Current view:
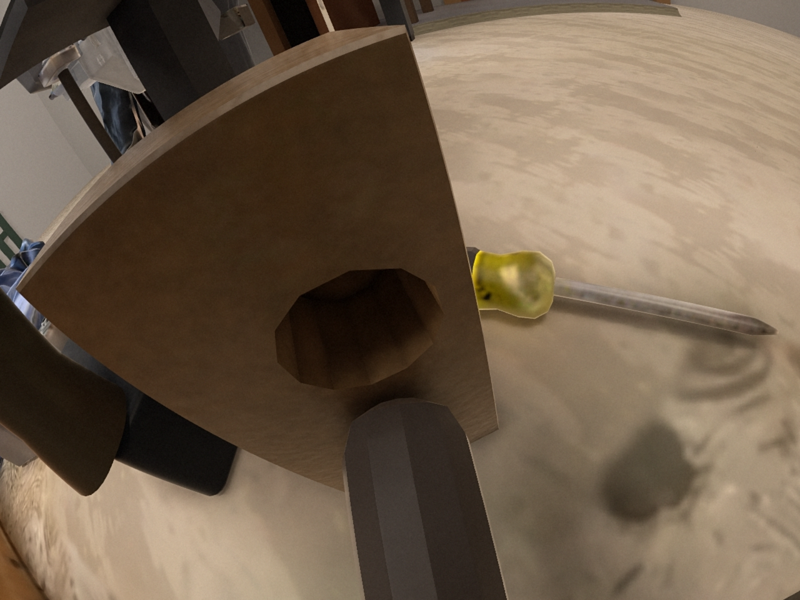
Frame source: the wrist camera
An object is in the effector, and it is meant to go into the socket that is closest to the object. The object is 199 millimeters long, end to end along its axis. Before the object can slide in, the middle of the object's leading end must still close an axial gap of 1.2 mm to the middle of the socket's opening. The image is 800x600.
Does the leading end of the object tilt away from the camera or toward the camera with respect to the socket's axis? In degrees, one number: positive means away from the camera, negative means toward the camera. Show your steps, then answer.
If it were straight, the object would be seen about 64° from end-on
It's seen about 68° from end-on
Its rear end leans 68 - 64 = 4° away from the camera, so its leading end points toward the camera
Answer: -4
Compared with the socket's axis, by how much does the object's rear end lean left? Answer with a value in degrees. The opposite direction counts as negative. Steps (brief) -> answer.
Leading end at (396,410)
30 mm back along its center line: (429,563)
If it were straight, that would be at (456,556)
The difference has a component of 28.2 px left
At about 6.1 px/mm, that's 28.2 / 6.1 = 4.6 mm
Its rear end leans asin(4.6 / 30) = 9° that way, so its leading end points right
Answer: 9
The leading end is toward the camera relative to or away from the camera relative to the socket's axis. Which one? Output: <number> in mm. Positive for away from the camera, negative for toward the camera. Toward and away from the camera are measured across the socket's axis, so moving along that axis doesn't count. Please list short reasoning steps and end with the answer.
Leading end at (396,410), socket at (362,338)
Gap along the axis ≈ 1.2 mm
Pushed straight in, it lands at (394,404)
Its miss has a component of 71.8 px away from the camera
Scale that way ≈ 3.14 px/mm
Offset = 71.8 / 3.14 = 22.9 mm
Answer: 22.9
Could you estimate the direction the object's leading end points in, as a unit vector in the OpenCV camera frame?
[-0.18, -0.75, 0.64]
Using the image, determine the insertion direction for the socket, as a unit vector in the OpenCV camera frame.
[-0.32, -0.66, 0.68]
